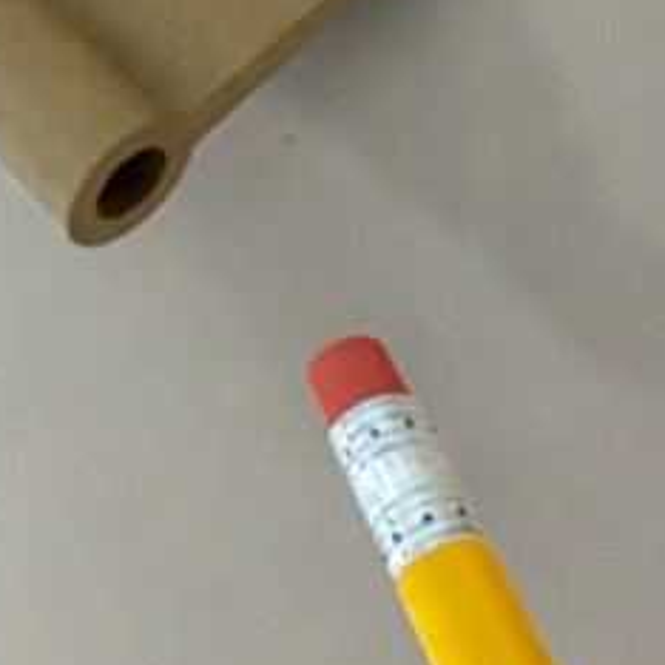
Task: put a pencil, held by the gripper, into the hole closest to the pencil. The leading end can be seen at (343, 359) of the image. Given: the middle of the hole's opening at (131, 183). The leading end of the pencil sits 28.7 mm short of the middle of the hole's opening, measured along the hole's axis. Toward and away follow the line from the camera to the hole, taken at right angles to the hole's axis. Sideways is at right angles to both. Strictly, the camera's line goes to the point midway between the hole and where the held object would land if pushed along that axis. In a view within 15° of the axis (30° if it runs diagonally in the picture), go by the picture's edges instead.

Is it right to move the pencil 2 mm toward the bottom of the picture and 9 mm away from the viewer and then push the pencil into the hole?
Not yet. Tilt the pencil's back end 18° toward the top of the picture and 18° away from the viewer, pivoting on its leading end. Then make that move, and push it straight in.
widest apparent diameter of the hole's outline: 94 px
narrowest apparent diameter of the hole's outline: 43 px
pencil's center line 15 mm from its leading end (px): (424, 524)
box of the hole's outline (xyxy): [95, 146, 166, 220]
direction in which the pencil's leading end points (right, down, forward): [-0.25, -0.65, 0.72]
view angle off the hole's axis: 63°
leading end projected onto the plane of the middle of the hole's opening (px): (111, 139)
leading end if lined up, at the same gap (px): (350, 394)
